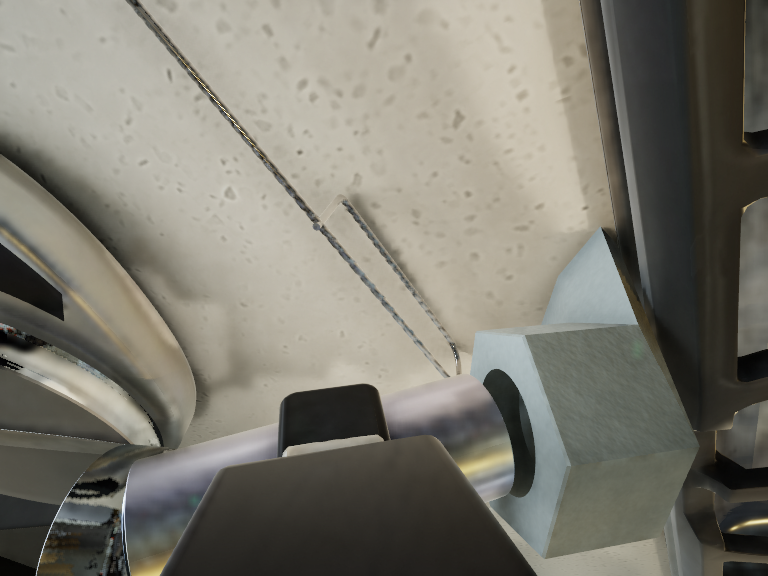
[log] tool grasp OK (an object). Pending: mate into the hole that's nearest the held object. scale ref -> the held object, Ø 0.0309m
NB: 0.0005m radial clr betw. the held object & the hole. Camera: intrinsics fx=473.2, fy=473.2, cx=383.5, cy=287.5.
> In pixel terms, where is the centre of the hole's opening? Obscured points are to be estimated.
[504, 430]

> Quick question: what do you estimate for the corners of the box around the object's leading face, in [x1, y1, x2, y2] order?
[452, 373, 514, 496]

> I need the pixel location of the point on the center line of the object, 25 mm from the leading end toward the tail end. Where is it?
[388, 461]

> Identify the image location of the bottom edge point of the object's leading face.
[500, 496]

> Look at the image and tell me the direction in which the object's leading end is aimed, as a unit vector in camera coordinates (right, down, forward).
[0.94, -0.18, 0.29]

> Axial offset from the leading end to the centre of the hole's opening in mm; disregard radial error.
7 mm

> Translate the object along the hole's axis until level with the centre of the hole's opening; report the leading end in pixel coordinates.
[504, 429]

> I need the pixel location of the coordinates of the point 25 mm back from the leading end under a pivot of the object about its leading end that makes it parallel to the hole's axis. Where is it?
[384, 445]

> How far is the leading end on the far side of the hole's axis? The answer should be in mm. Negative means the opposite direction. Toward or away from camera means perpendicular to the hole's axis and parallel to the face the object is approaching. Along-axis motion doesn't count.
0

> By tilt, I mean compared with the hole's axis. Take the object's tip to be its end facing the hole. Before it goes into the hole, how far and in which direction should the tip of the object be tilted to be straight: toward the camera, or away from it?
4° toward the camera
